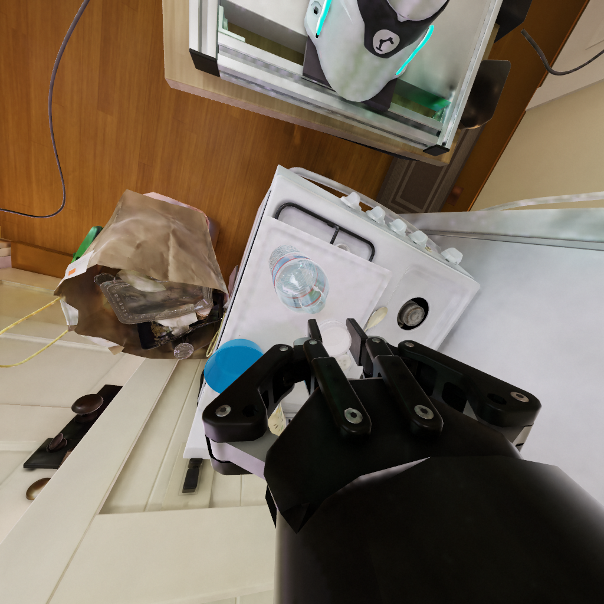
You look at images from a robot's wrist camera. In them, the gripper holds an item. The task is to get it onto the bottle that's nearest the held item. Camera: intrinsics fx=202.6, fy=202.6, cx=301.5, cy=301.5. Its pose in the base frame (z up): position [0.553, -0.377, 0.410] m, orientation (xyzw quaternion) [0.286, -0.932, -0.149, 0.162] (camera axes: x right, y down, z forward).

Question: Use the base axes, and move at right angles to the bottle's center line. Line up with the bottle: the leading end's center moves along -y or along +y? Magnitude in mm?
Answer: -y, 8.2 mm
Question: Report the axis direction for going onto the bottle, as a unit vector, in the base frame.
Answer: [0.00, 0.00, -1.00]
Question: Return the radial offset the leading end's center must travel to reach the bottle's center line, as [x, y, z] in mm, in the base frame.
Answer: [12.6, -8.2, 0.0]
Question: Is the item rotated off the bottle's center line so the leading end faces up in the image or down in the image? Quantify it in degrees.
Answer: down, 4 degrees
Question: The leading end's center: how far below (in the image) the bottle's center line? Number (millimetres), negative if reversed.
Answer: +14.1
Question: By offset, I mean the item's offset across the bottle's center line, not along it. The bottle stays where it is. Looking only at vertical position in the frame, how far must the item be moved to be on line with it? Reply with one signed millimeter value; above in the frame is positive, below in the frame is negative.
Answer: +14.1 mm
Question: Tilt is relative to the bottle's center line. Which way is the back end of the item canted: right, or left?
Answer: It's canted left.
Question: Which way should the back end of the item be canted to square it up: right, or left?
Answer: It should be canted right.
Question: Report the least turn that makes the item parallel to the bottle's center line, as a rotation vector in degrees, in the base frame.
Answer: [3, -10, 0]
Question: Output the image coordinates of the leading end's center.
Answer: (331, 333)
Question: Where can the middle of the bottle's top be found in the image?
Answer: (313, 302)
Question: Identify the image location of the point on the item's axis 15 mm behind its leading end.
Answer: (334, 342)
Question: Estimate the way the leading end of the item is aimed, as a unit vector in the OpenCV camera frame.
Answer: [-0.05, -0.32, 0.95]
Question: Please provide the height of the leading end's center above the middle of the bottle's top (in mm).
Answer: 35.5 mm
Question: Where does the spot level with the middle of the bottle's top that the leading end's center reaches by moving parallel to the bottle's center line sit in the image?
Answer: (318, 315)
